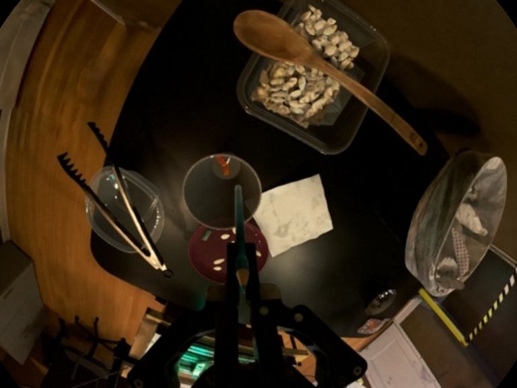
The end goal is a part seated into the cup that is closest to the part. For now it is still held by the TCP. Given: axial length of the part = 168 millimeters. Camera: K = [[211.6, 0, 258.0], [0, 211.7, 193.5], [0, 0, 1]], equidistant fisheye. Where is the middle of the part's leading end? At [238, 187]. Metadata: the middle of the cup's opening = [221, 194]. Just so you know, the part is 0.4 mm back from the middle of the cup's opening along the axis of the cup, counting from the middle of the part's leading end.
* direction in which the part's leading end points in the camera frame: [-0.10, -0.34, 0.94]
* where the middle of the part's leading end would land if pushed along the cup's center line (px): [238, 187]
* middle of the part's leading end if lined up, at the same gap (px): [221, 194]
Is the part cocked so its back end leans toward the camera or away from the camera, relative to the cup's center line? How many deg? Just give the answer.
away, 1°
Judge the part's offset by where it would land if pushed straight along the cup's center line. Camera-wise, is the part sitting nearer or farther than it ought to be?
nearer
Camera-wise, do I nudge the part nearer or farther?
farther
